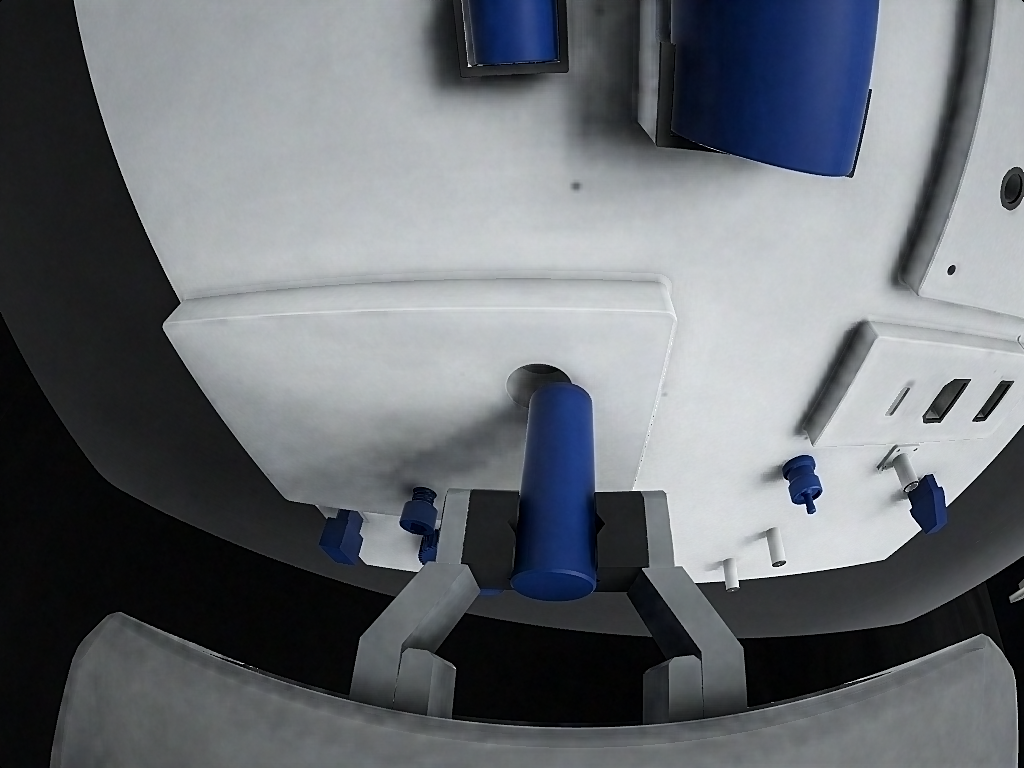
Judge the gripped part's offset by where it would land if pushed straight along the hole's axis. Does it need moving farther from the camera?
No.
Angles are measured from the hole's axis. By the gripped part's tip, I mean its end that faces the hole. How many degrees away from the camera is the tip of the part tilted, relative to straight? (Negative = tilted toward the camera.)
3.7°
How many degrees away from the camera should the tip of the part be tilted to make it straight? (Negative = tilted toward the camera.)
-3.7°
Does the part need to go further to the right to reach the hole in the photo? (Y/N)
N
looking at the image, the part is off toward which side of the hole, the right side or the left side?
the right side
